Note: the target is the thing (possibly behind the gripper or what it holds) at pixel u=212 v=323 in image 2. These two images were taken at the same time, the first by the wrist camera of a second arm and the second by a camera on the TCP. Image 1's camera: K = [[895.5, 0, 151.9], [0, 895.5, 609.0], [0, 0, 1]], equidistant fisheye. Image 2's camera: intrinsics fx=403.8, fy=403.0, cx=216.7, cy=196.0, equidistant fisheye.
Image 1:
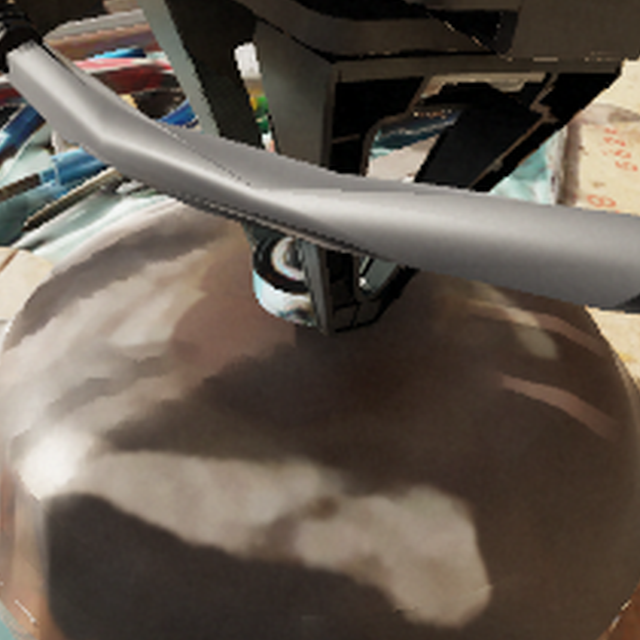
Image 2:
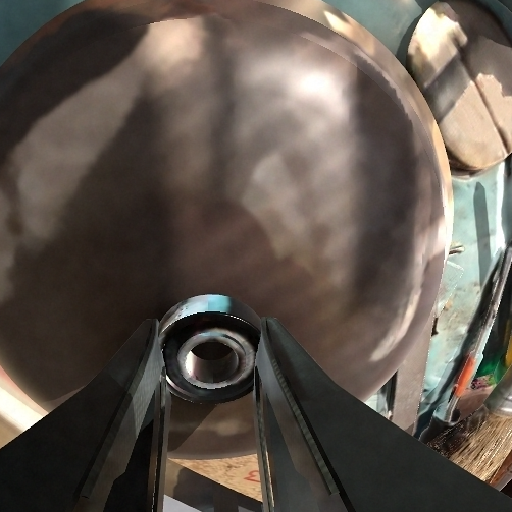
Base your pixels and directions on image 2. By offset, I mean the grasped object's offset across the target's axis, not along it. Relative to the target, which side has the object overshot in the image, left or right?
Left

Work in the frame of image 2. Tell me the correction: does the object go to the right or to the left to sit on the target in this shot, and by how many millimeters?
To the right, 1 millimeter

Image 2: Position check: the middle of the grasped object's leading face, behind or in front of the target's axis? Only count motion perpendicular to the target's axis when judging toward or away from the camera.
behind

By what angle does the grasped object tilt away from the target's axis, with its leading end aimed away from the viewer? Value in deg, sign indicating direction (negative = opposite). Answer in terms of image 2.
4

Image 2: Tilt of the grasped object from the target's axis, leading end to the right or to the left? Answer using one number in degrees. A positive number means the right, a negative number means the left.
1
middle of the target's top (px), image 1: [309, 306]
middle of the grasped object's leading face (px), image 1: [314, 285]
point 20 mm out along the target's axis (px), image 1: [309, 237]
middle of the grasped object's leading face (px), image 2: [211, 341]
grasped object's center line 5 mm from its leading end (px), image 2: [211, 353]
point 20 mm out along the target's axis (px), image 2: [216, 373]
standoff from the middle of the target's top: 6 mm
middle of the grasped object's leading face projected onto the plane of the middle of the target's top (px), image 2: [210, 327]
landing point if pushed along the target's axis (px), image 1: [314, 306]
